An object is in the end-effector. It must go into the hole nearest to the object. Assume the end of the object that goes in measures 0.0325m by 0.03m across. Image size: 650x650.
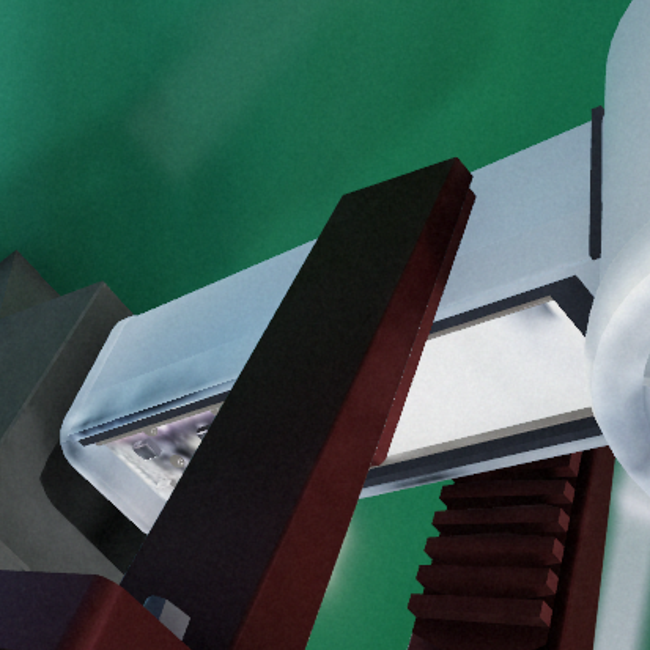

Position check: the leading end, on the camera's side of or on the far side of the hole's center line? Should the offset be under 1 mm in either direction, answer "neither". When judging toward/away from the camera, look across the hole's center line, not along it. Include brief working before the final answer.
Leading end at [140, 424], hole at [130, 460]
Gap along the axis ≈ 4.0 mm
Pushed straight in, it lands at [127, 427]
Its miss has a component of 1.9 px away from the camera
Scale that way ≈ 4.03 px/mm
Offset = 1.9 / 4.03 = 0.5 mm
Answer: neither
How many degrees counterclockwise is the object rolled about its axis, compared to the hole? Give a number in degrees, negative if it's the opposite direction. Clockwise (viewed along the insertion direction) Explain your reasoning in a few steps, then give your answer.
Across its leading end, its midline runs from [87, 372] to [192, 473]
Matched to the hole, that would run from [87, 371] to [191, 474]
So it's rolled about 1° counterclockwise
Answer: 1
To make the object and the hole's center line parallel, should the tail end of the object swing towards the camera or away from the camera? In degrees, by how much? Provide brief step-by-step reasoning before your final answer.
If it were straight, the object would be seen about 41° from end-on
It's seen about 42° from end-on
Its tail end leans 42 - 41 = 1° away from the camera, so its leading end points towards the camera
Answer: towards, 1°
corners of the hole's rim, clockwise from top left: [117, 339], [212, 440], [143, 594], [32, 485]
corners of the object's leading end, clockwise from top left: [121, 308], [218, 405], [161, 552], [47, 446]
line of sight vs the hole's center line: 40°
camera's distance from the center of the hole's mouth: 19.7 cm
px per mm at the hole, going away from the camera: 4.1
